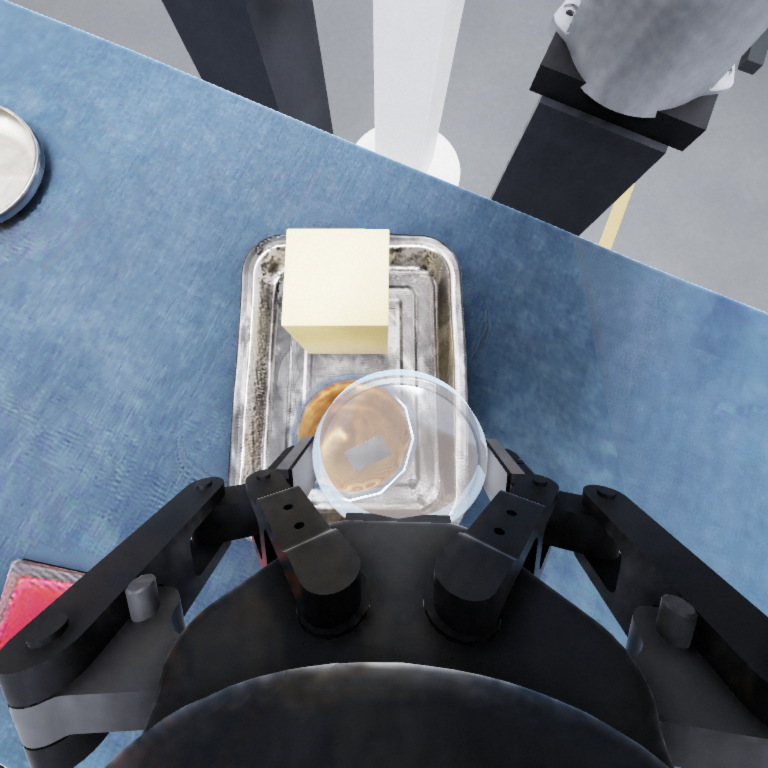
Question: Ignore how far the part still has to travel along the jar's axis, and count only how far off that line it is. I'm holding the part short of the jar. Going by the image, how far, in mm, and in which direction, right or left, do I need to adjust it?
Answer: 27 mm, left
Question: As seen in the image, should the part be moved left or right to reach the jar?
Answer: Left
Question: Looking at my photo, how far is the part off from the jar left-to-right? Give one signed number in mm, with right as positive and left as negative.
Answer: +27 mm
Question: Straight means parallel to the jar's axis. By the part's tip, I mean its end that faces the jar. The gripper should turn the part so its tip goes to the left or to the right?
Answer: So the tip goes to the left.
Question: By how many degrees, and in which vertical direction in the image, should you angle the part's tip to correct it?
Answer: 21° down
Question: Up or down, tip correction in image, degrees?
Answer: Down 21°
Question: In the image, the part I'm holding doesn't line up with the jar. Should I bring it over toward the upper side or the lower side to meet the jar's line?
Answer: upper
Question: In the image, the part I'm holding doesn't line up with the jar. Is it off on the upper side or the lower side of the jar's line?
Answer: lower
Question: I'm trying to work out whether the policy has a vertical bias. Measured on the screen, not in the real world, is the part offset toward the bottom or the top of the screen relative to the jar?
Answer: Bottom
